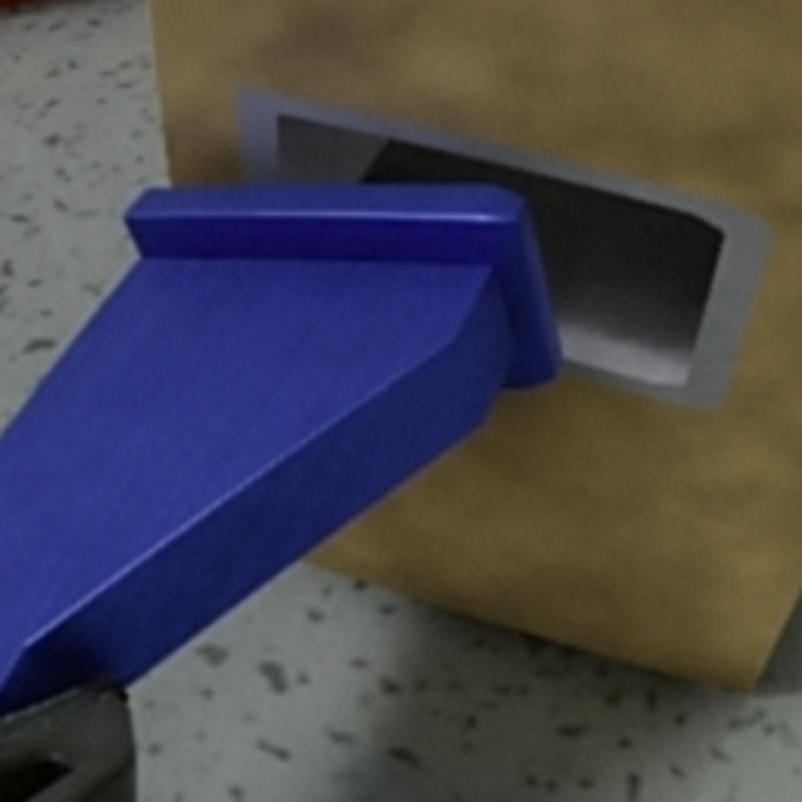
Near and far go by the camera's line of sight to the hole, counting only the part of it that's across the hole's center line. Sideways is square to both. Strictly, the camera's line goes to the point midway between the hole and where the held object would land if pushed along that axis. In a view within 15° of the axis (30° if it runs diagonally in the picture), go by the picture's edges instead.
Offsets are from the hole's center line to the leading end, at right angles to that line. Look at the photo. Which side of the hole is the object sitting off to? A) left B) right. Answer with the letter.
A

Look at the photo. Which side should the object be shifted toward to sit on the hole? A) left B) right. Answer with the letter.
B

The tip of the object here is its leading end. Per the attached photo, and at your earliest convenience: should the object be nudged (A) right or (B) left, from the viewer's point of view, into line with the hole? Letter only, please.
A

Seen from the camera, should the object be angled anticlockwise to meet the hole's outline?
No

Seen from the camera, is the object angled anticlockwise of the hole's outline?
Yes

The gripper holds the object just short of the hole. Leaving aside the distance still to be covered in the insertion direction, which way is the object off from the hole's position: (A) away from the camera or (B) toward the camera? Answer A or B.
A
